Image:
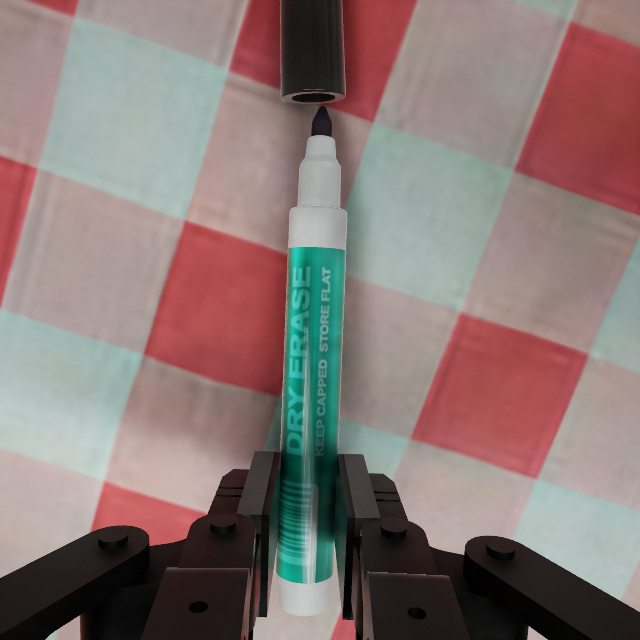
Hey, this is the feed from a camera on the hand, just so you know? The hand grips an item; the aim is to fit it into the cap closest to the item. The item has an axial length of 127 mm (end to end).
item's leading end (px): (322, 106)
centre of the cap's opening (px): (313, 97)
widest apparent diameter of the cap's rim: 43 px
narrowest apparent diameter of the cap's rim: 9 px
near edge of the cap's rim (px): (313, 93)
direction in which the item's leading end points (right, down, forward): [0.04, -1.00, -0.02]
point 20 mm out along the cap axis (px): (315, 179)
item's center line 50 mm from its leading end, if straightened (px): (326, 302)
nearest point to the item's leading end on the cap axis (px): (313, 106)
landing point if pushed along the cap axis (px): (322, 97)

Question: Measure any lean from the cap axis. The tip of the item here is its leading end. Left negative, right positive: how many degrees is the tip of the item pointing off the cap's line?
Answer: 3.5°

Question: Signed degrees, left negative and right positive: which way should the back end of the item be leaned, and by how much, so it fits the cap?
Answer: +3.5°

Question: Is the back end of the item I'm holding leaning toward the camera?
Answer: Yes.

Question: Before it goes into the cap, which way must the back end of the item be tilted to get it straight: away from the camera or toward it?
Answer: The back end must be tilted 8.9° away from the camera.
